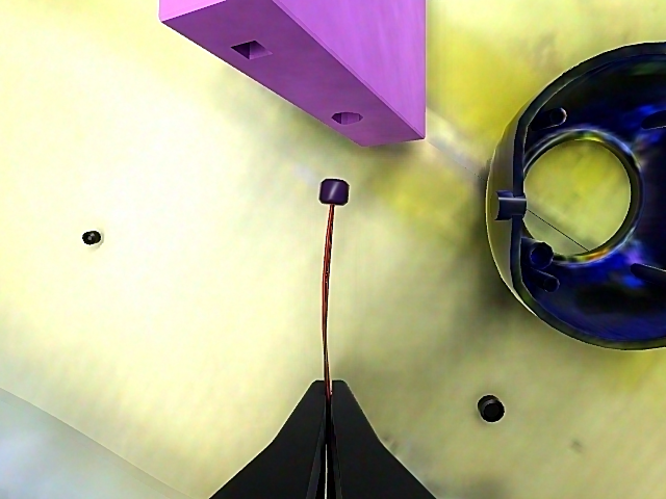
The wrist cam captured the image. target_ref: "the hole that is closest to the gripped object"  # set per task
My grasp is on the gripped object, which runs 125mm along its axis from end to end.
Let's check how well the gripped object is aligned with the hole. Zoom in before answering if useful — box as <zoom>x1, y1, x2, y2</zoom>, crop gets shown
<zoom>260, 80, 500, 320</zoom>
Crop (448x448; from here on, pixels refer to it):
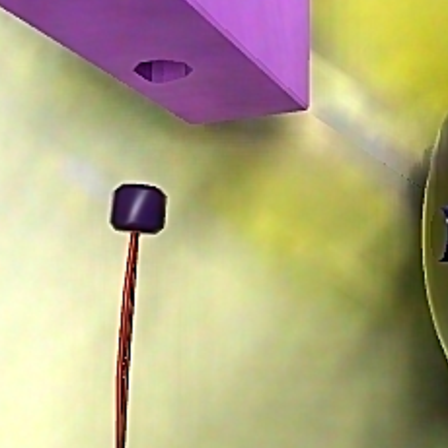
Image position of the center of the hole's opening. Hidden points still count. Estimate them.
(164,71)
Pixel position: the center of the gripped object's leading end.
(139,186)
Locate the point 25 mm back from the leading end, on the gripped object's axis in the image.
(123,402)
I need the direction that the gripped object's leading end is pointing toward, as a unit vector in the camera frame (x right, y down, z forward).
[0.07, -1.00, 0.00]
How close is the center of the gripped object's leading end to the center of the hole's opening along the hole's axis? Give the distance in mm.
13.9 mm
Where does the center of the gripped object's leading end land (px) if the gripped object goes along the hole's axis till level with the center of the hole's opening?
(141,68)
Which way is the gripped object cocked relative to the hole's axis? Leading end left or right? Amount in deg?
Right, 3 degrees
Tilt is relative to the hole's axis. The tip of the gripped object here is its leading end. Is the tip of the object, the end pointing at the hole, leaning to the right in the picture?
Yes
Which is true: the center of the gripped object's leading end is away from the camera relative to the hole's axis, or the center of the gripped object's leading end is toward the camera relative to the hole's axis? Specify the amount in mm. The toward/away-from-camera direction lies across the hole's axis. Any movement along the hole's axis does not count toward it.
Toward, 0.8 mm
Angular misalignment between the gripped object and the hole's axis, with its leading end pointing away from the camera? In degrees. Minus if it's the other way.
-4
